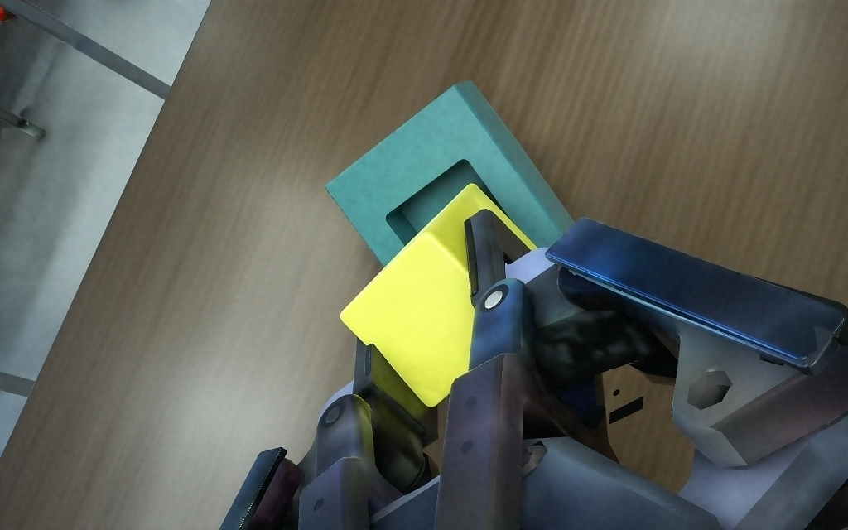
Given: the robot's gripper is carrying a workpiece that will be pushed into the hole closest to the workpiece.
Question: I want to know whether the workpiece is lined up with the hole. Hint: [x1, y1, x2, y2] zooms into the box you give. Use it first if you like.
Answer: [350, 20, 710, 380]
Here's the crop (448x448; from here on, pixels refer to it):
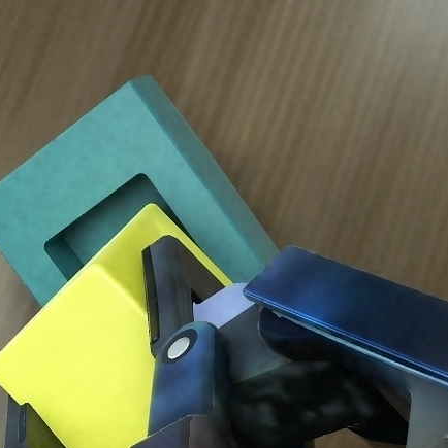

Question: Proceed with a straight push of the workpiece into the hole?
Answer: No. Twist the workpiece 8° clockwise, as seen from its back end. Shift the workpiece 6.8 mm to the left and 4.4 mm toward the top of the picture. Then slide it straight in.

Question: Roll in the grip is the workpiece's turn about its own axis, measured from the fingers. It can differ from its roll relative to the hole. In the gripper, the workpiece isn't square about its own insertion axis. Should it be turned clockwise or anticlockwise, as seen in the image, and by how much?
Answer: clockwise, 7°

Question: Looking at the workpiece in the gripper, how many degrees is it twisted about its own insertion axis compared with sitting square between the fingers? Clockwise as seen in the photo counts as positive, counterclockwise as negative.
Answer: -7°

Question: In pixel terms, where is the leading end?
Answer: (152, 290)

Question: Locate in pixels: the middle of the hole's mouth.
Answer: (130, 262)

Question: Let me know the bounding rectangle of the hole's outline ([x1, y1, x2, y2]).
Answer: [40, 169, 222, 349]

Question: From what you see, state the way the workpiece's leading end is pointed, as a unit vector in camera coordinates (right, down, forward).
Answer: [0.22, -0.27, 0.94]

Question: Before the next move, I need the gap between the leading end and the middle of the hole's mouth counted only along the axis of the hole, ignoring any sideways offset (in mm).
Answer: 8.0

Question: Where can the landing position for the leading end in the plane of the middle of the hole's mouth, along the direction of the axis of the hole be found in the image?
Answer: (158, 282)

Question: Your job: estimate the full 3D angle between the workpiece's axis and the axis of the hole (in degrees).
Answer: 1
